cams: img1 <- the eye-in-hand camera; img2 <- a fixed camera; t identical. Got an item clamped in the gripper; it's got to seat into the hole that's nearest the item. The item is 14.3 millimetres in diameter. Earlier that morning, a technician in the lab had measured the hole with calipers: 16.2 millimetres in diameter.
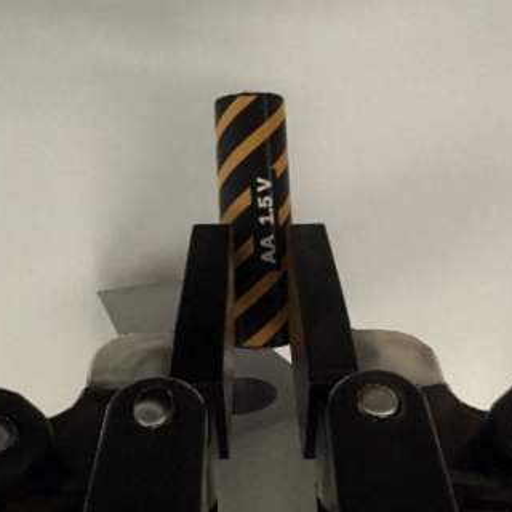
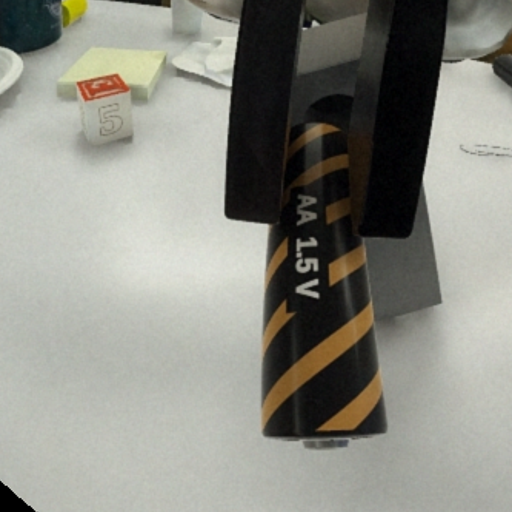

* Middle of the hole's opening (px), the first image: x=238, y=394
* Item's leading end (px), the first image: x=262, y=341
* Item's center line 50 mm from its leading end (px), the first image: x=248, y=92
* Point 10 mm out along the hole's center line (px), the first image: x=234, y=353
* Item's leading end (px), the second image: x=314, y=149
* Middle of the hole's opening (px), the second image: x=337, y=127
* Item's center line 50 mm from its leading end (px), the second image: x=326, y=449
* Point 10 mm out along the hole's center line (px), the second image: x=341, y=152
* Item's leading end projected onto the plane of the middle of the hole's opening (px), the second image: x=312, y=115
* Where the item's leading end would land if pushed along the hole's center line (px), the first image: x=266, y=398

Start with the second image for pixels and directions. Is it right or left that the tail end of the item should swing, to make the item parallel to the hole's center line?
Right

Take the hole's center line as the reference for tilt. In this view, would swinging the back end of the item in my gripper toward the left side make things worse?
Yes

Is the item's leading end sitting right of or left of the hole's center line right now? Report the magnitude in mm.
Left, 5.1 mm

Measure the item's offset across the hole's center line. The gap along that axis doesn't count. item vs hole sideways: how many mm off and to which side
5.1 mm, left

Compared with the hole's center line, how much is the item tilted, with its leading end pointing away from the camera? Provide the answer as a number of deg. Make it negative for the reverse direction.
-10

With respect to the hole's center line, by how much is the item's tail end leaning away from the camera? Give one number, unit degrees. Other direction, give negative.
10

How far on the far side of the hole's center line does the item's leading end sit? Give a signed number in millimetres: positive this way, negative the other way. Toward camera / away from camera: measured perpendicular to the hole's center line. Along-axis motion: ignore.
-3.6

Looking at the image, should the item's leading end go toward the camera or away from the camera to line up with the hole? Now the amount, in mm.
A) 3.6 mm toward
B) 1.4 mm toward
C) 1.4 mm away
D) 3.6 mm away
D
